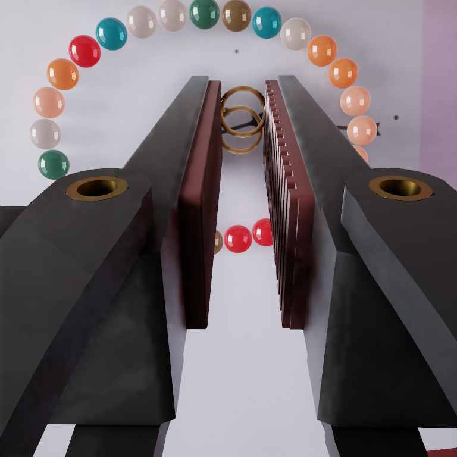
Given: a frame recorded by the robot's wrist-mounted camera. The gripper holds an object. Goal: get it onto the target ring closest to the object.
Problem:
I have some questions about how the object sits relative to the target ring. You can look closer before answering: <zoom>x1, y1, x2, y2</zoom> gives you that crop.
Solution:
<zoom>190, 50, 320, 180</zoom>
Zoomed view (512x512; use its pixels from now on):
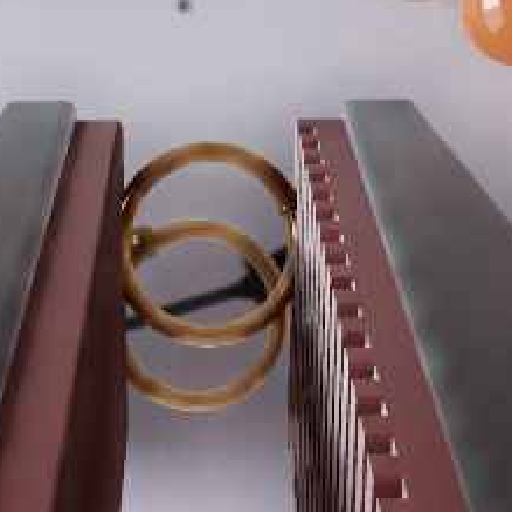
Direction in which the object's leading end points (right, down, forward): [0.02, -0.24, 0.97]

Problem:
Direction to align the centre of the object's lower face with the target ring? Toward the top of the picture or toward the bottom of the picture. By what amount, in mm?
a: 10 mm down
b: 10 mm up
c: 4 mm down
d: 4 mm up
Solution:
c

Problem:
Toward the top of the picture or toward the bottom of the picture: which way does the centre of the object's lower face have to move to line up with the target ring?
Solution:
Down
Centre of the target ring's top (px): [194, 310]

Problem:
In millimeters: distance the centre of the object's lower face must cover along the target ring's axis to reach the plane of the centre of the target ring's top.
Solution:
Hard to tell from nearly end-on: probably 0 to 13 mm. A look from the side would settle it.

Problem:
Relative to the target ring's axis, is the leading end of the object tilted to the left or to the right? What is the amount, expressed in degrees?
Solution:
Right, 5 deg

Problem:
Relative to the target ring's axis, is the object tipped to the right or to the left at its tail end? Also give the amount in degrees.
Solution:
Left, 5 deg
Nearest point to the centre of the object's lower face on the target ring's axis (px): [200, 309]
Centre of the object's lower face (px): [213, 242]

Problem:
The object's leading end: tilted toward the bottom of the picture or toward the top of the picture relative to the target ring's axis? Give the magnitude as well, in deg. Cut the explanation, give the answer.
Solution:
Up, 3 deg

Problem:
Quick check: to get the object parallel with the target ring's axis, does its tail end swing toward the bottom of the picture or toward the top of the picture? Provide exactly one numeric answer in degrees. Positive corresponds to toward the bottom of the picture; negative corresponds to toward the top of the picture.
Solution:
-3
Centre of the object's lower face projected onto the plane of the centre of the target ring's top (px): [207, 245]

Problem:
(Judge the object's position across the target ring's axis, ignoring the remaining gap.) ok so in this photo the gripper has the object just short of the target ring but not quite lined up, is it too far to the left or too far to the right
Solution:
too far to the right

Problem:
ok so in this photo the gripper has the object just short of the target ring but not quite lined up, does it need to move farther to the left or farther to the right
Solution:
farther to the left
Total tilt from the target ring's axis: 6 deg
